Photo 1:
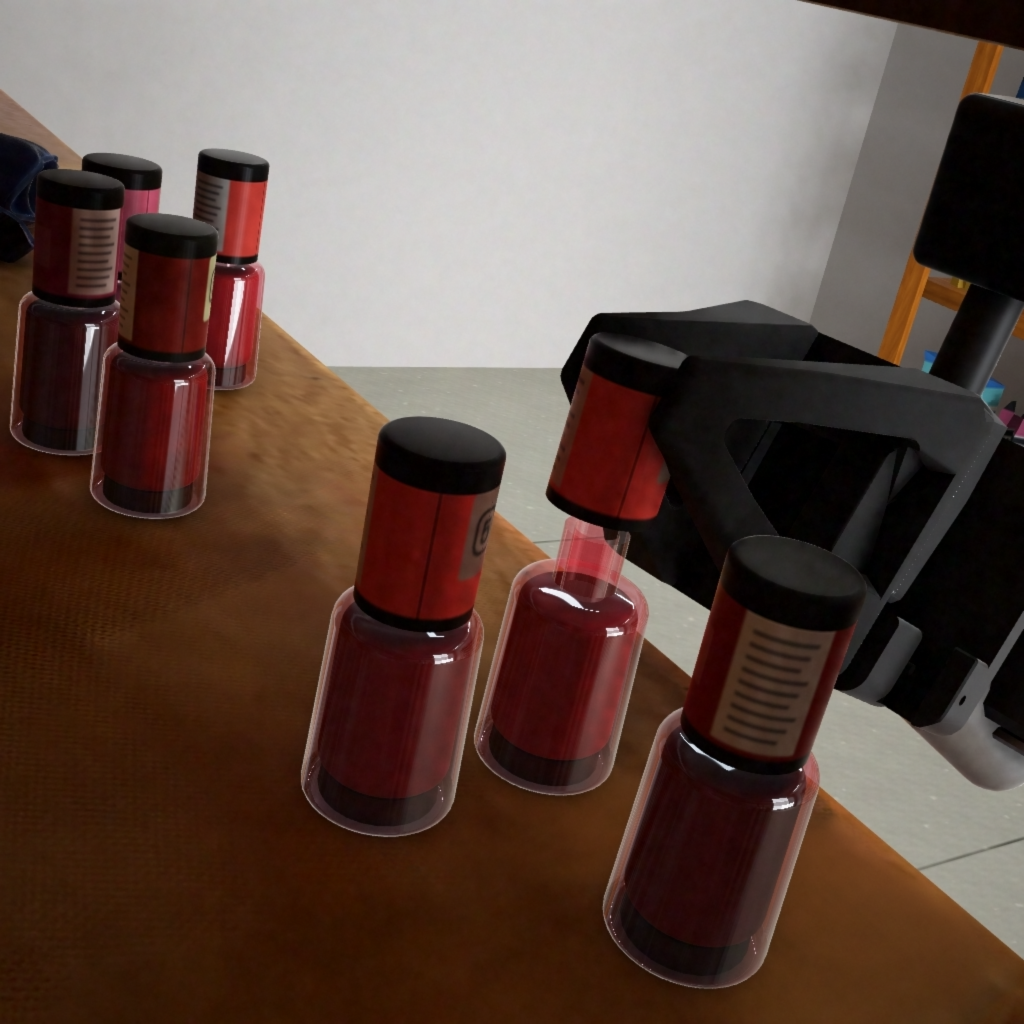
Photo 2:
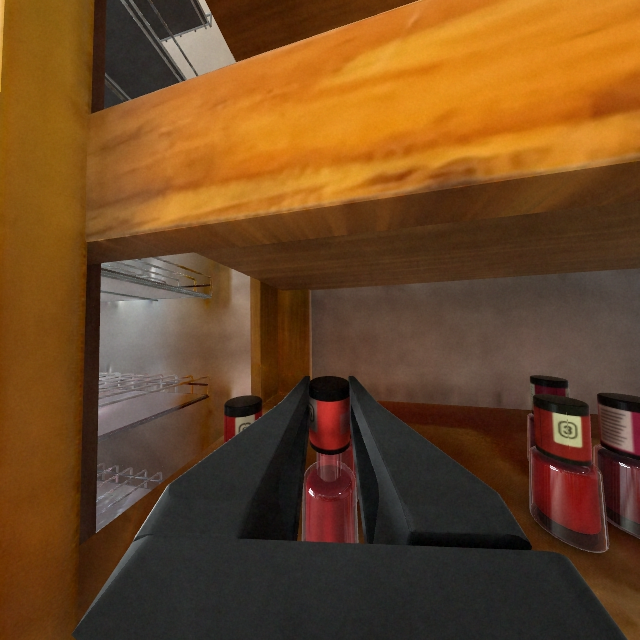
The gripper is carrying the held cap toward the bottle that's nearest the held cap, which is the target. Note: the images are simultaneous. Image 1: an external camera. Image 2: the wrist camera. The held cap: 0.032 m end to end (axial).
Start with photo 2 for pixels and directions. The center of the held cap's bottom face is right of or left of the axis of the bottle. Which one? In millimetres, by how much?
1 mm right
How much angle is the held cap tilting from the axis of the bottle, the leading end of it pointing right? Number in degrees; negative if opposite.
0
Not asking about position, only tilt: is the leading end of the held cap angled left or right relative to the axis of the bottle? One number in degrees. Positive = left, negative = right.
0
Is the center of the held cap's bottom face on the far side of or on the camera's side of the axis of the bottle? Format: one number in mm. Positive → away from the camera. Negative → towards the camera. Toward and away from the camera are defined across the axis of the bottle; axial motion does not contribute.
0
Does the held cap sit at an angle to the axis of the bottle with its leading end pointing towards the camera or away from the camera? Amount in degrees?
6 deg away
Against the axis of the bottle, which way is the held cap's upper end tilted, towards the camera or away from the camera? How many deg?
6 deg towards
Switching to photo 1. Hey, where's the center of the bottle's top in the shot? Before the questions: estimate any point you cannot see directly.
[597, 529]
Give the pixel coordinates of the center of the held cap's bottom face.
[599, 507]
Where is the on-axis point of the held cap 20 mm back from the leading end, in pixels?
[630, 410]
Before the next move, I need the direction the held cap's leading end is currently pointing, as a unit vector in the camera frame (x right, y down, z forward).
[-0.26, 0.91, 0.33]
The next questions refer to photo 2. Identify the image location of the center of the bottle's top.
[328, 449]
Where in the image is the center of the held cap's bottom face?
[329, 440]
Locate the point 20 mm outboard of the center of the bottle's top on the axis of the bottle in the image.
[328, 411]
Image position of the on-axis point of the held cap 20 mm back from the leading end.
[329, 404]
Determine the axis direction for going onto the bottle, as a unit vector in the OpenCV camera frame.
[0.01, 1.00, -0.04]
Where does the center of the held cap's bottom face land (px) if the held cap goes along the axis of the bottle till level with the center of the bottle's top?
[329, 449]
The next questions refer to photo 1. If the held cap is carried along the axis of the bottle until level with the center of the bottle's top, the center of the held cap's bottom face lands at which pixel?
[594, 528]
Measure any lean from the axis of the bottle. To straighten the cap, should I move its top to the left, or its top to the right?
Top to the left
